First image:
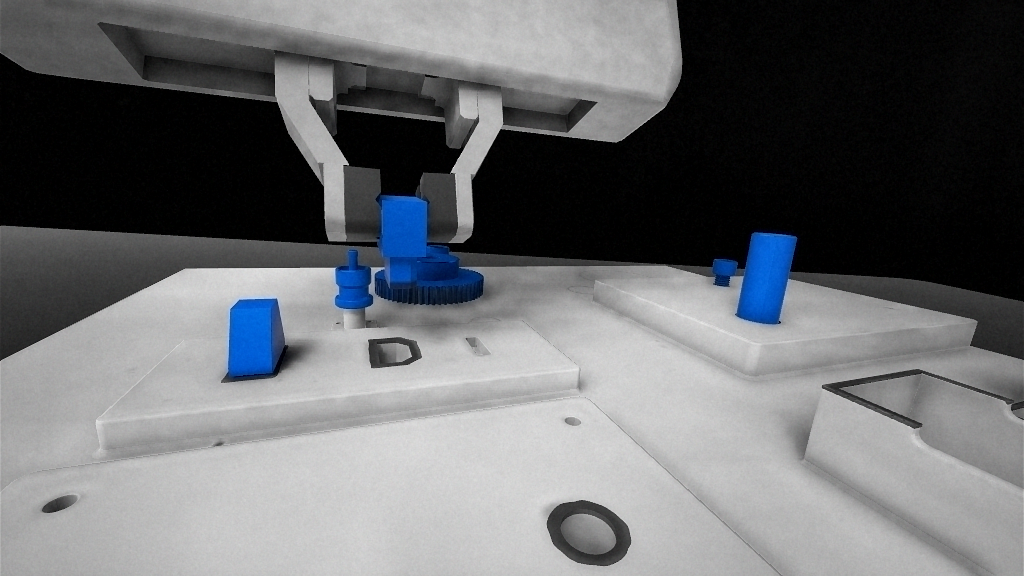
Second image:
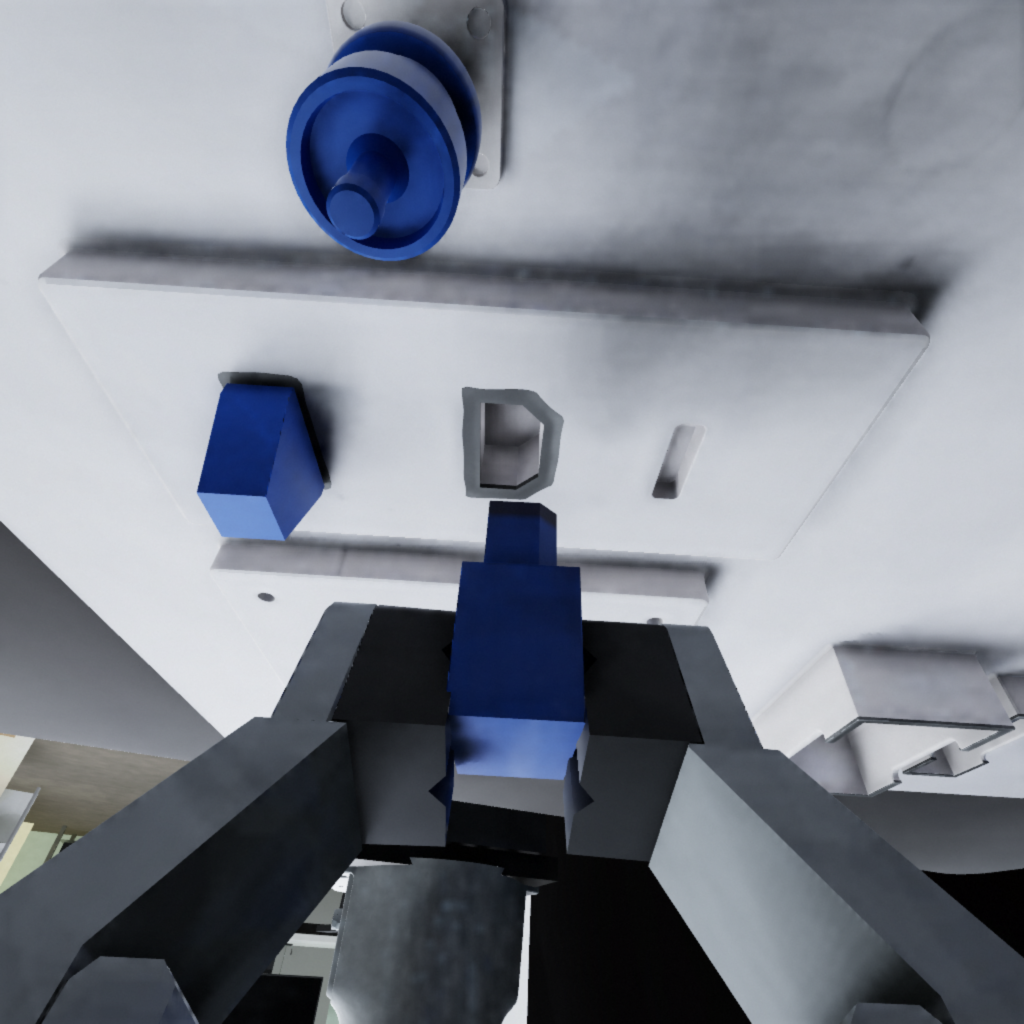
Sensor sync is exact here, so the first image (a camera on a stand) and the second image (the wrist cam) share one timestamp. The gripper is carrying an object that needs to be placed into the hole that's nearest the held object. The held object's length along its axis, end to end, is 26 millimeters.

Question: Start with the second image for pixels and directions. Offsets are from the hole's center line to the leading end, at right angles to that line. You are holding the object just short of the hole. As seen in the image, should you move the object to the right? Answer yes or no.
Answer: No
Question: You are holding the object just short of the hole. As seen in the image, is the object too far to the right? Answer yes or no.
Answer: Yes
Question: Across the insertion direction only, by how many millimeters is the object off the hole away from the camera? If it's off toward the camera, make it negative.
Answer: -4.1 mm
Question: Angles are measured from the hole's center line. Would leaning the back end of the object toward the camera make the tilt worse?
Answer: No
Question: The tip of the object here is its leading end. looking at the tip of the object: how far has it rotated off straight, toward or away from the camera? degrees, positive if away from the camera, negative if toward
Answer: -2°
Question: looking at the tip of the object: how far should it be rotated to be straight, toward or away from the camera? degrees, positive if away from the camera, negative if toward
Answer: +2°
